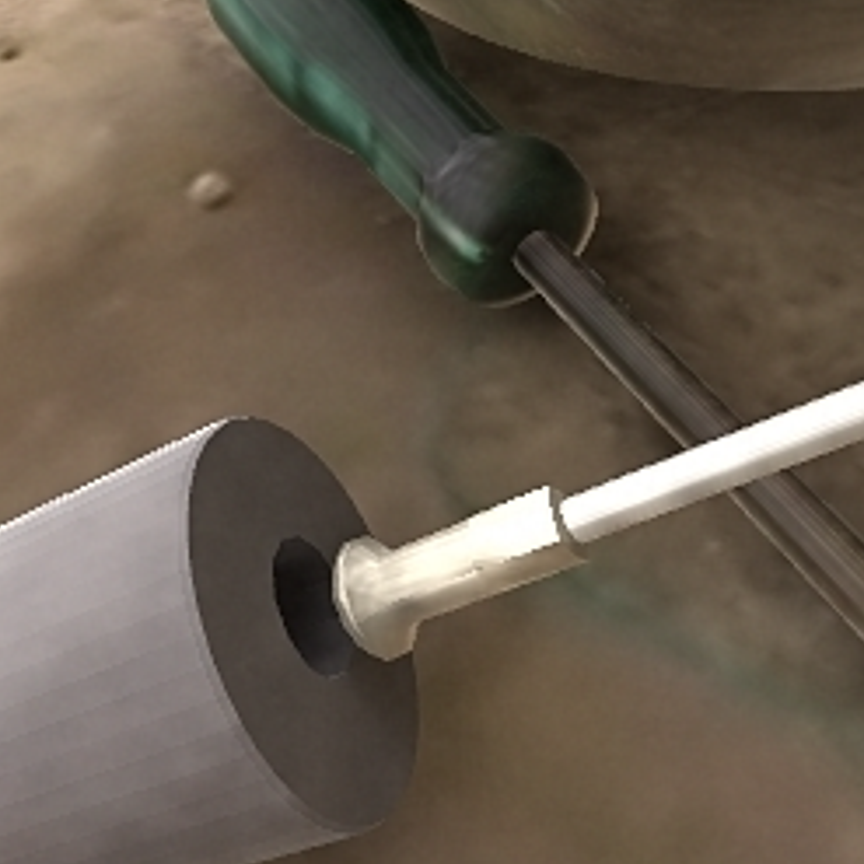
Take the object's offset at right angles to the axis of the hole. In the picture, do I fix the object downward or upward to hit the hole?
Fix it upward in the picture.
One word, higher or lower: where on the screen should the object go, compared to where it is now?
higher
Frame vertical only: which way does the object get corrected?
Toward the top
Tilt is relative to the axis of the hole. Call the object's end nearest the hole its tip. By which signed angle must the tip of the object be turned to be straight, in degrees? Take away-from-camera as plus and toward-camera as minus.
-6.3°
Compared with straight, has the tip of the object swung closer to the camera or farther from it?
farther
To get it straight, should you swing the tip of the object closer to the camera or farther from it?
closer
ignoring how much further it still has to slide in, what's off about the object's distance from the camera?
it's too far
